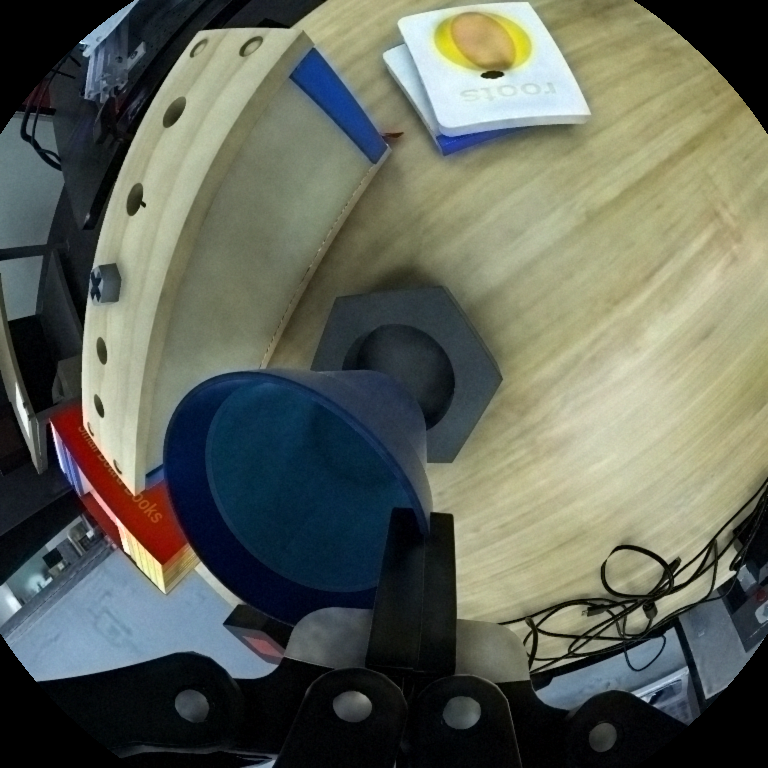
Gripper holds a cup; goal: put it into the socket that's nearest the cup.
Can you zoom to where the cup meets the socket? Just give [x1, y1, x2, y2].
[140, 300, 540, 700]
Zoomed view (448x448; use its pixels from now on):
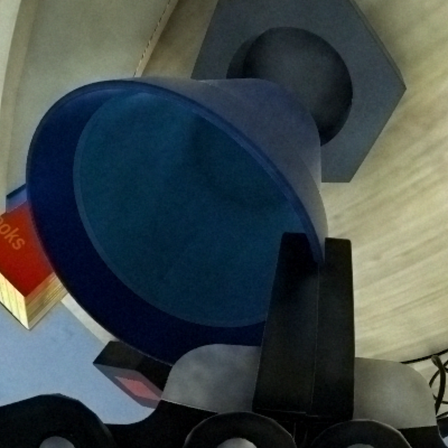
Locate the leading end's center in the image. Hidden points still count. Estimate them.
(253, 145)
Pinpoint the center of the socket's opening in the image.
(286, 93)
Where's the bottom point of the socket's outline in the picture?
(285, 152)
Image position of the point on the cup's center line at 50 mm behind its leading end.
(203, 197)
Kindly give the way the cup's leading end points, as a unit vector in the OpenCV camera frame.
[0.23, -0.17, 0.96]
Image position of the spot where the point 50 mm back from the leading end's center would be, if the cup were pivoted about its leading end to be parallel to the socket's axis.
(200, 214)
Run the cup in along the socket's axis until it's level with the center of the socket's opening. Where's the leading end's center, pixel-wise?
(273, 118)
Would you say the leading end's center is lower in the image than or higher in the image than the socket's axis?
Lower
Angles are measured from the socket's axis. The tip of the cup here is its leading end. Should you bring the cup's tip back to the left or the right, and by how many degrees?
The right, 2°
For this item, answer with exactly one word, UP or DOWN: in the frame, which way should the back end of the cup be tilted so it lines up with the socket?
DOWN
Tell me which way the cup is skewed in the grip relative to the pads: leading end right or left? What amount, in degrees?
Right, 6°
